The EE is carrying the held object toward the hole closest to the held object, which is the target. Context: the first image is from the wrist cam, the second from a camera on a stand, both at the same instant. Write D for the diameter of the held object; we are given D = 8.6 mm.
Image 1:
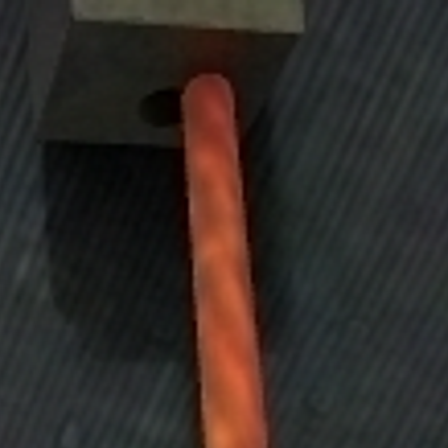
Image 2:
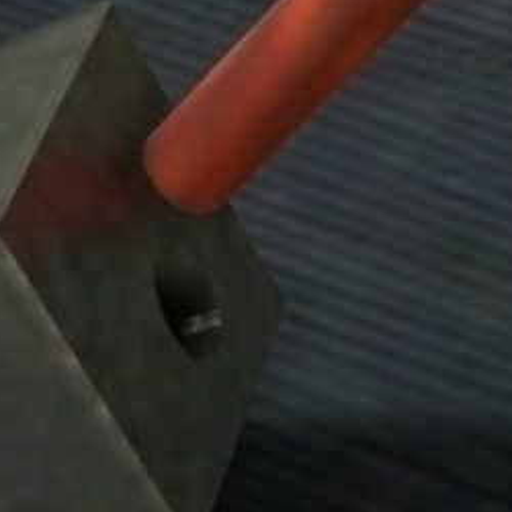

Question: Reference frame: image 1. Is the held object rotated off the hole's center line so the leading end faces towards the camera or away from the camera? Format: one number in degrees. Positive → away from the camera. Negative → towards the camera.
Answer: 26
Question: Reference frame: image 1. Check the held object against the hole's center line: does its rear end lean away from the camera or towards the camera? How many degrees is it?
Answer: Towards, 26 deg
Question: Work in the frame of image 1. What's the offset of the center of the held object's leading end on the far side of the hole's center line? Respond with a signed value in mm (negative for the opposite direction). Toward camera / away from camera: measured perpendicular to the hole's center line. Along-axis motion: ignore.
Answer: -7.7
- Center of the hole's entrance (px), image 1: [167, 107]
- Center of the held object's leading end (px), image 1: [207, 95]
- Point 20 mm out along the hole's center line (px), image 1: [174, 211]
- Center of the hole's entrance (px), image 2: [187, 300]
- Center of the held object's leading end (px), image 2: [183, 173]
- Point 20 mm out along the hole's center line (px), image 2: [391, 227]
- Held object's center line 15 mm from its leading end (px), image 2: [280, 73]
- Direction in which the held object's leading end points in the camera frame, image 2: [-0.53, 0.53, 0.66]
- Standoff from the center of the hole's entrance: 3.9 mm
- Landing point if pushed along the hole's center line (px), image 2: [145, 187]
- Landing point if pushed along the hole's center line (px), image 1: [205, 75]
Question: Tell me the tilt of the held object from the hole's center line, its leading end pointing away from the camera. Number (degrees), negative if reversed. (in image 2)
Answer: 18
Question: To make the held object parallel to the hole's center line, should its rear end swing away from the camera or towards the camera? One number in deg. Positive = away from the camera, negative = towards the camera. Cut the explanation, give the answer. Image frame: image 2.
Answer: 18
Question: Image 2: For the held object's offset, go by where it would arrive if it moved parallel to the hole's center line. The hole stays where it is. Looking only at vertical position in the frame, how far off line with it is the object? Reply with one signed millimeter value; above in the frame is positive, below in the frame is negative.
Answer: +10.4 mm
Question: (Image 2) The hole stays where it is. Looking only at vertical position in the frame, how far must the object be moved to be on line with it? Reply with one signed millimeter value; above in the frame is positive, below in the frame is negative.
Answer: -10.4 mm
